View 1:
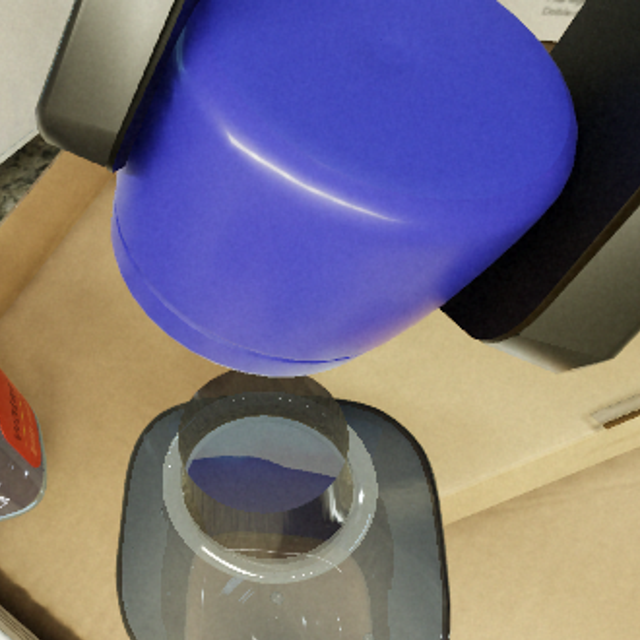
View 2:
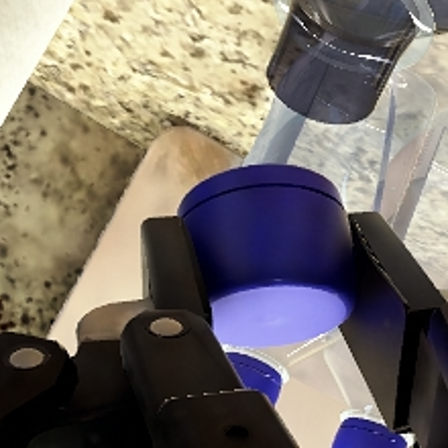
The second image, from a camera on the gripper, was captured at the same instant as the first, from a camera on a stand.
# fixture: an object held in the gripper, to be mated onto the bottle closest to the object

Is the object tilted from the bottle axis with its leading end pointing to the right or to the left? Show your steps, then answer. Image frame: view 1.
Leading end at (249, 250)
20 mm back along its center line: (372, 76)
If it were straight, that would be at (237, 69)
The difference has a component of 137.4 px to the right
At about 15.54 px/mm, that's 137.4 / 15.54 = 8.8 mm
Its tail end leans asin(8.8 / 20) = 26° that way, so its leading end points to the left
So: left

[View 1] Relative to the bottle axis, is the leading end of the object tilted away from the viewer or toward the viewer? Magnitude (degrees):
4 deg away

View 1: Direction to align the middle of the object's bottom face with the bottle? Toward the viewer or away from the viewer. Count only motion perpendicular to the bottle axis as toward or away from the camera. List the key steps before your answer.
View 1: leading end at (249, 250), bottle at (259, 434)
View 2: leading end at (257, 206), bottle at (320, 88)
Let g be the gap along the axis, d the offset away from view 1's camera, and s the offset to the right in view 1
s ≈ 0.5 mm
In view 1 it looks 18.6 mm out along the axis: 0.41 g + 0.91 d - 0.01 s = 18.6
In view 2 it looks 23.0 mm out along the axis: 0.82 g - 0.53 d - 0.21 s = 23.0
Solving: g = 32.1 mm, d = 6.0 mm
So: toward
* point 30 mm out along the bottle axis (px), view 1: (248, 310)
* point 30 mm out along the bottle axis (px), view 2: (265, 214)
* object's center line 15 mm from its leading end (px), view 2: (266, 282)
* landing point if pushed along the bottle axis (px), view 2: (319, 68)
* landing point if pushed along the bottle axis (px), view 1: (260, 396)
